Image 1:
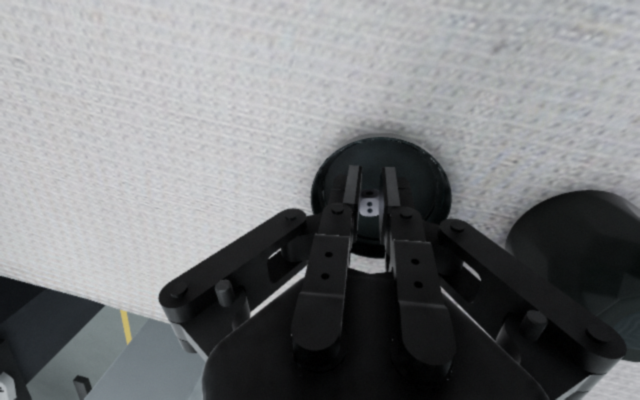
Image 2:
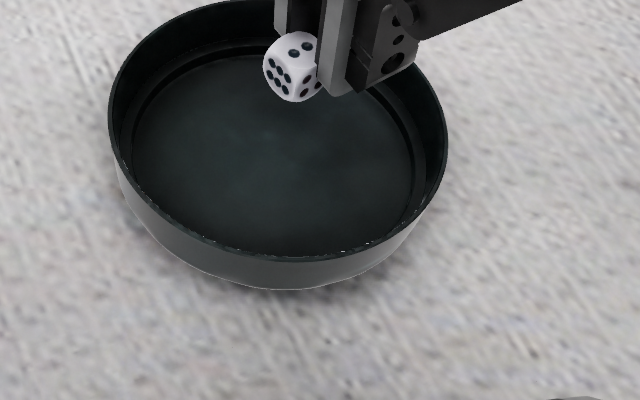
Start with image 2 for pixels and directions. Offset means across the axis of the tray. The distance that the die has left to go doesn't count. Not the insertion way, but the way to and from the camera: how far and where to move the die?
8 mm closer to the camera

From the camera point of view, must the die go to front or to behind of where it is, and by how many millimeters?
To front, 8 mm

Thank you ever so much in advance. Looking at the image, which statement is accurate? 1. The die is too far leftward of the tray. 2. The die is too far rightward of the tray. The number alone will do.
2

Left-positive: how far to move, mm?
1 mm

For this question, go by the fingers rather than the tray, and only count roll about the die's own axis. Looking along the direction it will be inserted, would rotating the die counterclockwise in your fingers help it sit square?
No

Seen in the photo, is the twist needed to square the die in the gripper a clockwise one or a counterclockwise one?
It's a clockwise twist.

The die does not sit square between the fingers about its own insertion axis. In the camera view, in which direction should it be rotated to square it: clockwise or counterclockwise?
Clockwise
